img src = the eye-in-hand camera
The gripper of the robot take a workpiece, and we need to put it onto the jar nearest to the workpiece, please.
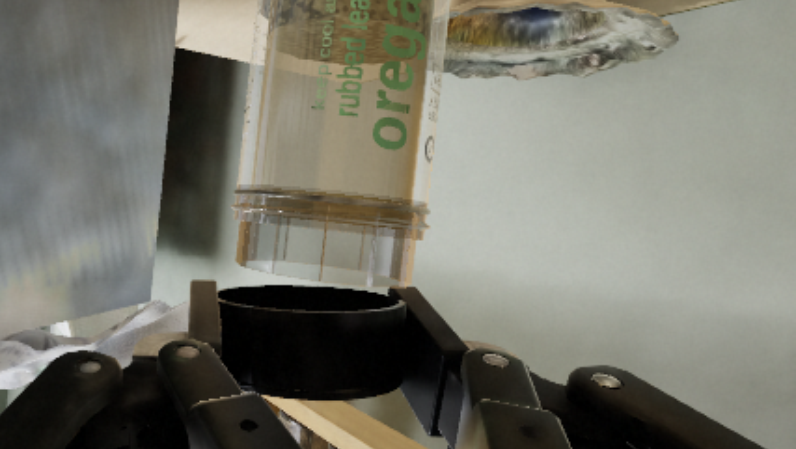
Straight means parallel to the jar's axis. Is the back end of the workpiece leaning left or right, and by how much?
Right, 5°
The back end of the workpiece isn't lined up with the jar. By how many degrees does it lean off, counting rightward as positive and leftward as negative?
+5°
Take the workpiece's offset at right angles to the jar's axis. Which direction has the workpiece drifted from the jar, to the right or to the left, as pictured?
It has drifted to the left.
